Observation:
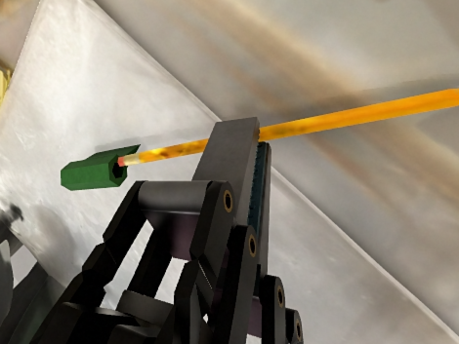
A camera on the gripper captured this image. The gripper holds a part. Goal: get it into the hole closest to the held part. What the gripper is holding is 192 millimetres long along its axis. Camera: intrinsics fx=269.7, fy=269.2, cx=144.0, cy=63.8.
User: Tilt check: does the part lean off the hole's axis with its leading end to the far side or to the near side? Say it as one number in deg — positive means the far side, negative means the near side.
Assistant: -6

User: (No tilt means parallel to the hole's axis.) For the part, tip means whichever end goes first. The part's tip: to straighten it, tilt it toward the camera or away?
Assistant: Away, by 6°.

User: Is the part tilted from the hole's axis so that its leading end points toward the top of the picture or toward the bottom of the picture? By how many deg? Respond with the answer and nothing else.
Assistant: down, 2 degrees

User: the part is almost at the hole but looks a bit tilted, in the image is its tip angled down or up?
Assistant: its tip is angled down.

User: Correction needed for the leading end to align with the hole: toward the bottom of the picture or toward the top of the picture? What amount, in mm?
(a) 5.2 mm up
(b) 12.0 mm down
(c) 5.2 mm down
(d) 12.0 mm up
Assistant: c

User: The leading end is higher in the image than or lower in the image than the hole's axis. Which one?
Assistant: higher
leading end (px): [119, 161]
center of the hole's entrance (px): [118, 170]
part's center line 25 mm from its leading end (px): [149, 156]
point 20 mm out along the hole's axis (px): [140, 167]
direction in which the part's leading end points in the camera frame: [-0.83, 0.32, 0.45]
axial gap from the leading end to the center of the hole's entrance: 2.1 mm
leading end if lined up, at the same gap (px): [120, 169]
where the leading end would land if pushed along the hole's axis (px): [117, 162]
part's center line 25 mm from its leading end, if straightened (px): [147, 157]
